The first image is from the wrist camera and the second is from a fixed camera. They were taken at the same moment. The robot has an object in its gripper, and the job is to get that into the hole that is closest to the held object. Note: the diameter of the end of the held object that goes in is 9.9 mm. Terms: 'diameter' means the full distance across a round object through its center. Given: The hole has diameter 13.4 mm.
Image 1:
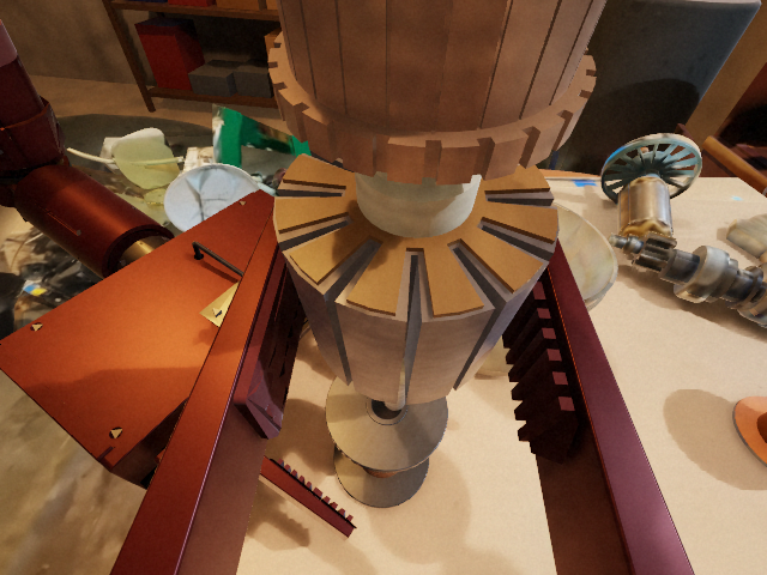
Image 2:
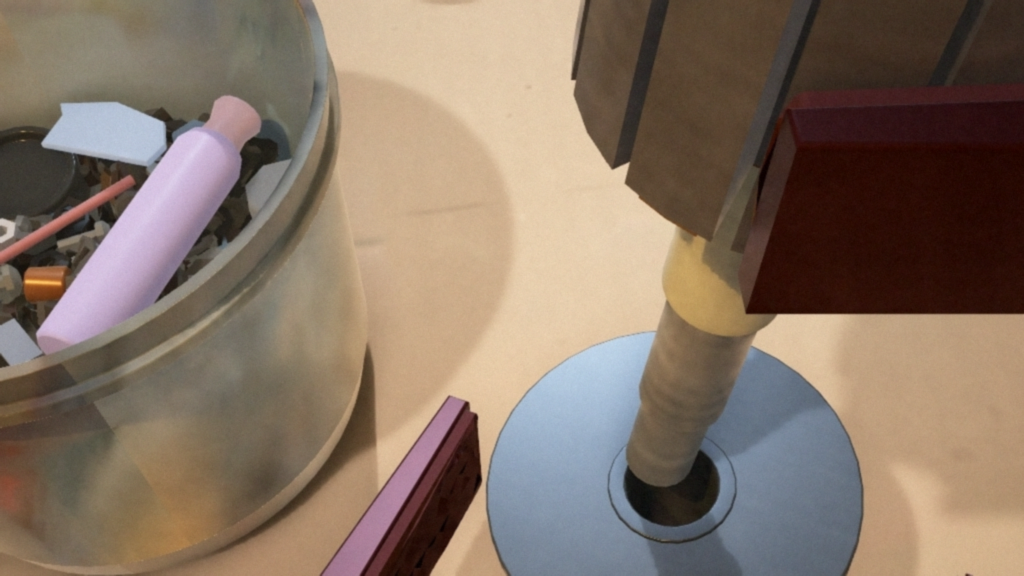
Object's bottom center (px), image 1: [394, 399]
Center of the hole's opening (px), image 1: [387, 404]
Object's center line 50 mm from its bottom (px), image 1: [398, 357]
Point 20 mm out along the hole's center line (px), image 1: [389, 382]
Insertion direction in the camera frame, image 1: [-0.04, 0.69, 0.72]
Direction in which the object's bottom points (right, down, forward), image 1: [0.00, 0.54, 0.84]
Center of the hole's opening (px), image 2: [671, 483]
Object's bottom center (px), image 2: [657, 459]
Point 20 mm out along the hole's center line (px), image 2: [670, 414]
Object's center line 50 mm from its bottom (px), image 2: [731, 260]
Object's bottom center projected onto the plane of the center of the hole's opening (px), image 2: [658, 464]
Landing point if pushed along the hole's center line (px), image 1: [394, 401]
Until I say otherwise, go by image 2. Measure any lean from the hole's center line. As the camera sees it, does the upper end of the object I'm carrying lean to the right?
Yes
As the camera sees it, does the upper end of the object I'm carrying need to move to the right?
No
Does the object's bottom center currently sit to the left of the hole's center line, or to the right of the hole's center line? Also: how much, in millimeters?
Left, 2.0 mm
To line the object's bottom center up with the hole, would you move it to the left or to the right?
Right
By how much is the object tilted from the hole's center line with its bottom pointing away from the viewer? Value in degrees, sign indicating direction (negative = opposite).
0
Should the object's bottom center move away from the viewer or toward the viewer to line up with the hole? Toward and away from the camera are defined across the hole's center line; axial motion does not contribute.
Toward
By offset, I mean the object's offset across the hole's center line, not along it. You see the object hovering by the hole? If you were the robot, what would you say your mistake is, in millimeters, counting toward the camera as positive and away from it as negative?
-3.1 mm
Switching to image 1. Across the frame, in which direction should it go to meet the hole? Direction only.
left
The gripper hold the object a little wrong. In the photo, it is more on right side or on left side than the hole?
Right side
